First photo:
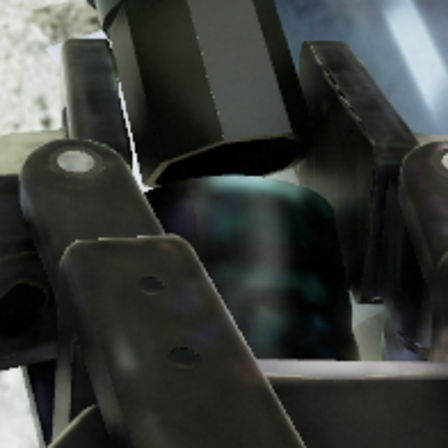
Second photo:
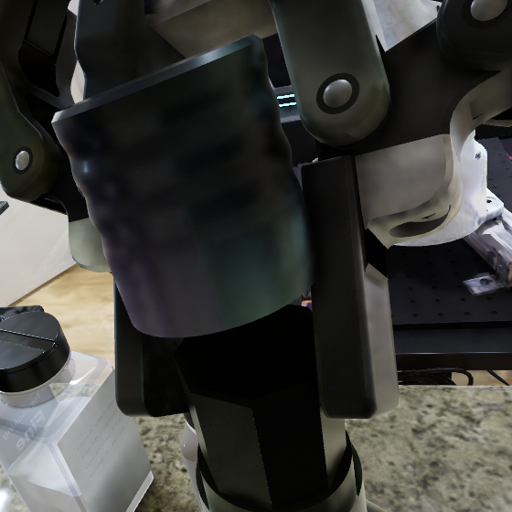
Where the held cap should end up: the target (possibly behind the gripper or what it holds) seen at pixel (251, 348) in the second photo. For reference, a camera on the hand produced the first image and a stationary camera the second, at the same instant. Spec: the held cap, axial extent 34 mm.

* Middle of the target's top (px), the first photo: x=229, y=165
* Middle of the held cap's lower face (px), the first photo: x=220, y=227
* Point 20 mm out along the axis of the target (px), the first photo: x=267, y=308
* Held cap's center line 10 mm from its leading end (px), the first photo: x=228, y=299
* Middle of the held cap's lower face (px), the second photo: x=221, y=287
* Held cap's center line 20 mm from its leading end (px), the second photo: x=182, y=168
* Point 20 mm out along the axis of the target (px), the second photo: x=231, y=243
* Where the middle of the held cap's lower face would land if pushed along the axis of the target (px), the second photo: x=230, y=331
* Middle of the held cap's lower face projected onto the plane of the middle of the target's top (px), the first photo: x=203, y=162

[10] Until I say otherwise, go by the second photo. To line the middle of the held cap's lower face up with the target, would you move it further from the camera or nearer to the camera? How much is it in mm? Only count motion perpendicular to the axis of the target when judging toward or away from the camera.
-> Nearer, 5.2 mm

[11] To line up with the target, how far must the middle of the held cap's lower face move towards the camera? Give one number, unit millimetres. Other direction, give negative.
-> 5.2

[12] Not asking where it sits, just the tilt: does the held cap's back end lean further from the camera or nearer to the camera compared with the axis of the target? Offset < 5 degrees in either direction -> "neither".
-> Further

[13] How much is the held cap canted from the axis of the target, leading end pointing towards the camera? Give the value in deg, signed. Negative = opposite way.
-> 13

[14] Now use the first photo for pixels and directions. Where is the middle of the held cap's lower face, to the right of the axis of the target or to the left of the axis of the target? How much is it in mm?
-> Left, 3.5 mm

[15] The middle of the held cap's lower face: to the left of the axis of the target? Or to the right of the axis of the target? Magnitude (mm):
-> Left, 3.5 mm
